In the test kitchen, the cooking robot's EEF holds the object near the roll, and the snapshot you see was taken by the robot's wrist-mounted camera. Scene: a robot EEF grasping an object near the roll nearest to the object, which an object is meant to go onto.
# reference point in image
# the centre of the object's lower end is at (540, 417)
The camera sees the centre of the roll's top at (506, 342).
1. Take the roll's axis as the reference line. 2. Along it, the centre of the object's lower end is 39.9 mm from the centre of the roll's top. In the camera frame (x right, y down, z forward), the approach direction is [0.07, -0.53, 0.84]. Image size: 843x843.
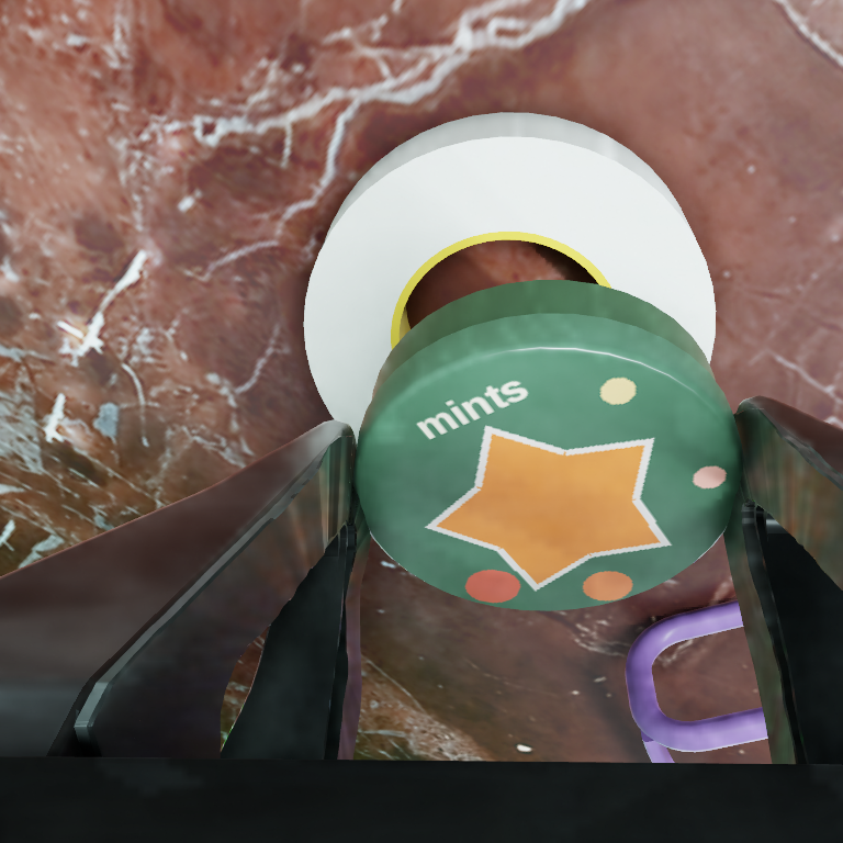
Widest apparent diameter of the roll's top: 412 px
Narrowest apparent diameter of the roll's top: 367 px
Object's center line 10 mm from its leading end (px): (543, 470)
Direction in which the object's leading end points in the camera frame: [0.06, -0.68, 0.73]
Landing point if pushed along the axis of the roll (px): (531, 294)
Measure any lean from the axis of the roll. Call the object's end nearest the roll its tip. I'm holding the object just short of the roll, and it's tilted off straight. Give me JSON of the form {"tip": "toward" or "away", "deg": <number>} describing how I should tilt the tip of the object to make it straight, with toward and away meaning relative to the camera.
{"tip": "away", "deg": 11}
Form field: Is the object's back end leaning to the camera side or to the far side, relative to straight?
The back end leans 11° to the far side.
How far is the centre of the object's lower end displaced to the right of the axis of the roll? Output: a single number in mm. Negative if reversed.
5
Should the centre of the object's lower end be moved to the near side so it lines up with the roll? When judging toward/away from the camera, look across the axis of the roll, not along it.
No
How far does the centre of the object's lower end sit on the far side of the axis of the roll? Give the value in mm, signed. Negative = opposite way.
-9
